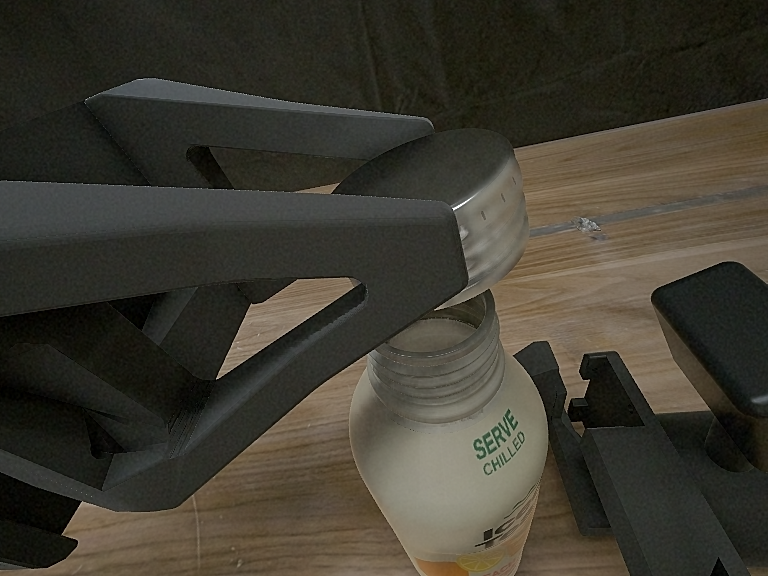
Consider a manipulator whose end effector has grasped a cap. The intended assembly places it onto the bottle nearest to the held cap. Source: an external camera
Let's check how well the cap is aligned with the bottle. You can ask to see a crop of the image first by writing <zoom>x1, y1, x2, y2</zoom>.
<zoom>260, 110, 570, 420</zoom>
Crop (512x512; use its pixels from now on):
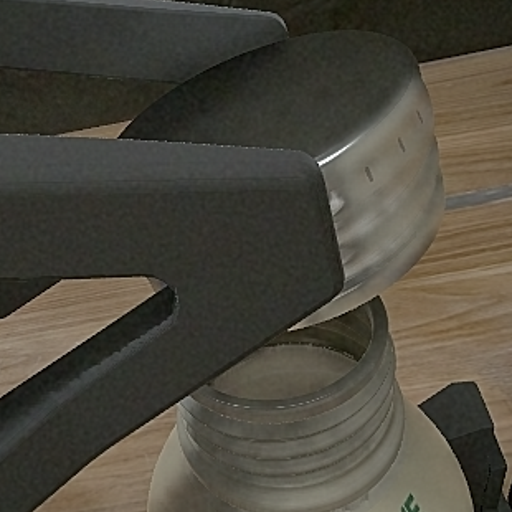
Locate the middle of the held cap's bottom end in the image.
[286, 224]
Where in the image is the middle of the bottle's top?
[272, 320]
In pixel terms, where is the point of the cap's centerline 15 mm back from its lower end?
[249, 122]
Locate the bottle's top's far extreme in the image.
[264, 253]
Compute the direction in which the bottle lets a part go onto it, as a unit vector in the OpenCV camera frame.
[0.19, 0.75, 0.64]
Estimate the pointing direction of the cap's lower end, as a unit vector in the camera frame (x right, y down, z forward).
[0.37, 0.70, 0.61]
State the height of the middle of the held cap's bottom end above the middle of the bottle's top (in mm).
16.2 mm
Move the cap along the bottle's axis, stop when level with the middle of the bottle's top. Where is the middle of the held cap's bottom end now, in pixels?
[297, 314]
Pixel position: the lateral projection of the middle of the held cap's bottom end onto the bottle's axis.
[258, 231]
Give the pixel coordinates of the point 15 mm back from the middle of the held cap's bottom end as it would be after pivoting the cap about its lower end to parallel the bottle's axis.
[273, 115]
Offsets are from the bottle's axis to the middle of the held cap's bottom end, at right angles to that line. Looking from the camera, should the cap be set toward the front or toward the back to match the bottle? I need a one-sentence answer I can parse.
It should be set toward the front.
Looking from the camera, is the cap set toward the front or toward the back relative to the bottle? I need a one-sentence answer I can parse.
It is set toward the back.
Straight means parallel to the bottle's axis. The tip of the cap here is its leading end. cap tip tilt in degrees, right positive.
11
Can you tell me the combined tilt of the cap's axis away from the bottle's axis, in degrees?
11°
